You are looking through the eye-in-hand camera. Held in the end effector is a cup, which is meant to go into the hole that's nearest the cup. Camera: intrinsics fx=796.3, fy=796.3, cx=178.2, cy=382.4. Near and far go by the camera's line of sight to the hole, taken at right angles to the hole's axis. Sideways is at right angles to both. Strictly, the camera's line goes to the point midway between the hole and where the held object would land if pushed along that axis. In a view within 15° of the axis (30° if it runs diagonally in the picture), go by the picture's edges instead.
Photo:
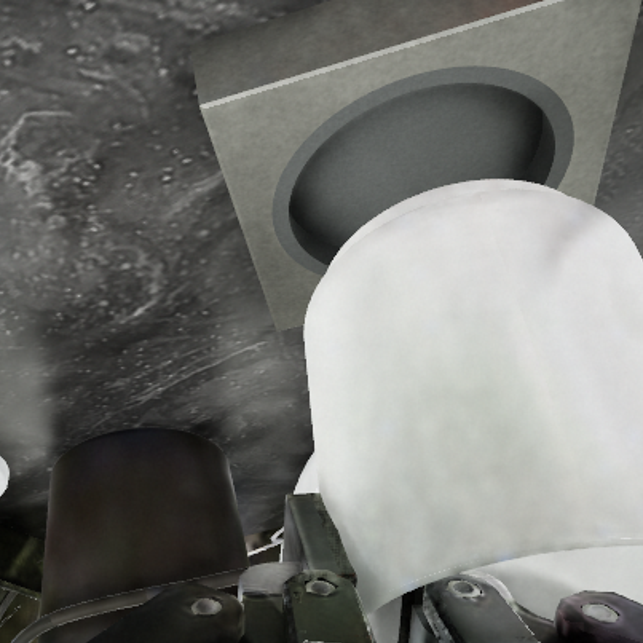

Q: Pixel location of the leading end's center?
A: (455, 285)

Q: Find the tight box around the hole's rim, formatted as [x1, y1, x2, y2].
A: [288, 83, 554, 274]

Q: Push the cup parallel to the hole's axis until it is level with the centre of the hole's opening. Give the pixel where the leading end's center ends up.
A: (410, 154)

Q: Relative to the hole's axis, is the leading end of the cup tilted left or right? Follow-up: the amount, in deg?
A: right, 2°

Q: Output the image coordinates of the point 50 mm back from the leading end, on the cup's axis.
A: (503, 454)

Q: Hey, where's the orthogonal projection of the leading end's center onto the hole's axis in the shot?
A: (461, 319)

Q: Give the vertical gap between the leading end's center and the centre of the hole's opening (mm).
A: 46.1 mm

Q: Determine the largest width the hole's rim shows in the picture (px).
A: 280 px

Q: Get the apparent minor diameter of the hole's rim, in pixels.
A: 170 px

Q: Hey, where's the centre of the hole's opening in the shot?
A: (418, 191)

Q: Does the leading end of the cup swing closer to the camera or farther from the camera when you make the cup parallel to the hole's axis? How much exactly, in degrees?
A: closer, 9°

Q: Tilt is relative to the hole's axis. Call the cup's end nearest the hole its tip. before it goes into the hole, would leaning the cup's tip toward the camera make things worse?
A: no

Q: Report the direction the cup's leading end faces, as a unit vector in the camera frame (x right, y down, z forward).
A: [0.01, -0.79, 0.62]

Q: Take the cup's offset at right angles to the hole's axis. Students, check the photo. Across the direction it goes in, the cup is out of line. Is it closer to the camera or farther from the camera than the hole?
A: Closer

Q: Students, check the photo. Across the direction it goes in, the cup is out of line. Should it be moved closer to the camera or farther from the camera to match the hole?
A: Farther

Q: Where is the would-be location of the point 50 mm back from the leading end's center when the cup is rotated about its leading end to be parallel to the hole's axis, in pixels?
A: (517, 468)
